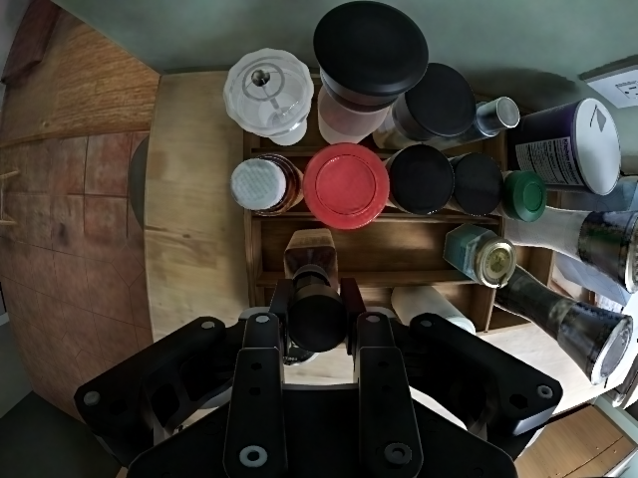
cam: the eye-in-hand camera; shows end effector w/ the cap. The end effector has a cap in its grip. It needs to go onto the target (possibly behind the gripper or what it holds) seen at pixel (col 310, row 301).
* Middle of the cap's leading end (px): (317, 309)
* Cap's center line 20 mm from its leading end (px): (317, 325)
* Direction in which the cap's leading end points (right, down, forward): [-0.01, -0.10, 1.00]
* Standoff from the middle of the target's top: 19 mm
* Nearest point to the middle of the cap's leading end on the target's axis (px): (309, 317)

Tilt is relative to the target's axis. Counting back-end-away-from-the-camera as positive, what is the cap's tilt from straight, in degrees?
-5 degrees

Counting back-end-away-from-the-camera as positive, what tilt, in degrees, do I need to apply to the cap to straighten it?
5 degrees

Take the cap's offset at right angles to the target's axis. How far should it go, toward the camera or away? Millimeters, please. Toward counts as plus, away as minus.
-4 mm

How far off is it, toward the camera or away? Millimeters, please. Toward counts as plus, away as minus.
+4 mm
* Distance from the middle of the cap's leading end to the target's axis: 6 mm
